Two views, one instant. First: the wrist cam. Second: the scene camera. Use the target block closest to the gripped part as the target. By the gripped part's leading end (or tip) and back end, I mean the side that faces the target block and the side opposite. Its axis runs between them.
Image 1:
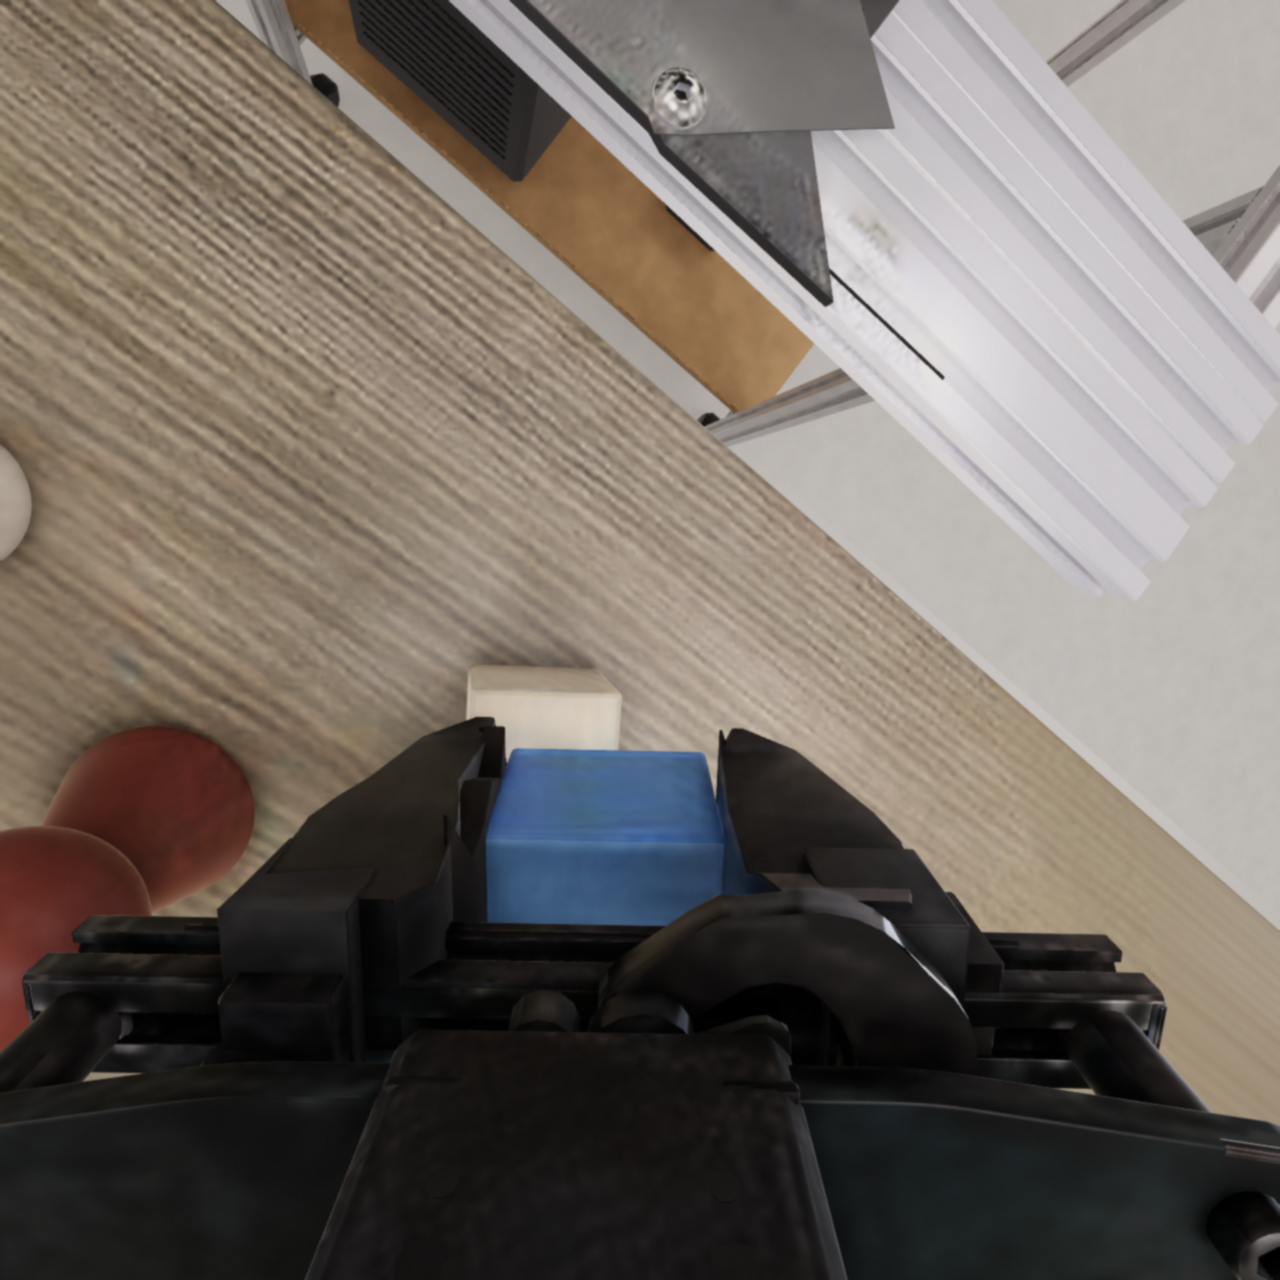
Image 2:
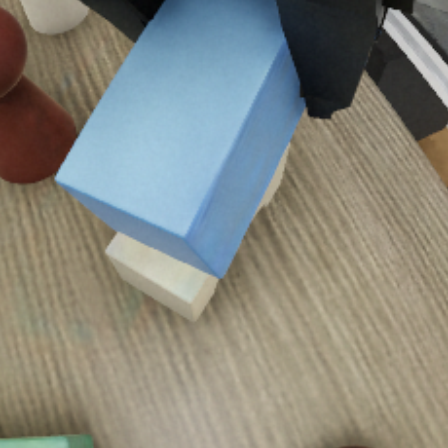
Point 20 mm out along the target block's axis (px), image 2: [199, 160]
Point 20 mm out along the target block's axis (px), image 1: [550, 881]
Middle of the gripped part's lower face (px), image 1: [605, 921]
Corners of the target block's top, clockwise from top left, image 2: [210, 99], [292, 140], [191, 305], [102, 251]
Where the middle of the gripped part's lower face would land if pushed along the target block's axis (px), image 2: [222, 203]
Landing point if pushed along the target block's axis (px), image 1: [575, 838]
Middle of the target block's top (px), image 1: [539, 839]
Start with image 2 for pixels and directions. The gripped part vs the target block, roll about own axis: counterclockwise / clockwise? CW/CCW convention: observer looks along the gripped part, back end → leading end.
Counterclockwise
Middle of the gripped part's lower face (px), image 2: [224, 140]
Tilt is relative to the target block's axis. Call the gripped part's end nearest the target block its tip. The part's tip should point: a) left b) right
a
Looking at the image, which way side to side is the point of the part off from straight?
Right
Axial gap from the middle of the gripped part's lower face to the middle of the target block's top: 36 mm
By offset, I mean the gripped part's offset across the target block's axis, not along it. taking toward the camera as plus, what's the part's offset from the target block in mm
+4 mm
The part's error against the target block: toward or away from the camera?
Toward
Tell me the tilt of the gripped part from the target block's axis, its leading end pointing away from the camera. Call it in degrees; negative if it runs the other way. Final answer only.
1
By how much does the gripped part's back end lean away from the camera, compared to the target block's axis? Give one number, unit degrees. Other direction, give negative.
-1
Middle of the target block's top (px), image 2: [201, 193]
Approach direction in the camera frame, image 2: [0.07, 0.39, 0.92]
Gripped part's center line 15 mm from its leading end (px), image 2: [207, 105]
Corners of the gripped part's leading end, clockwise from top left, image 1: [511, 745], [705, 749], [689, 1076], [516, 1074]
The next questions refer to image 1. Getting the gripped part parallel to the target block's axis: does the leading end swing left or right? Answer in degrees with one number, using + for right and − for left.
-13
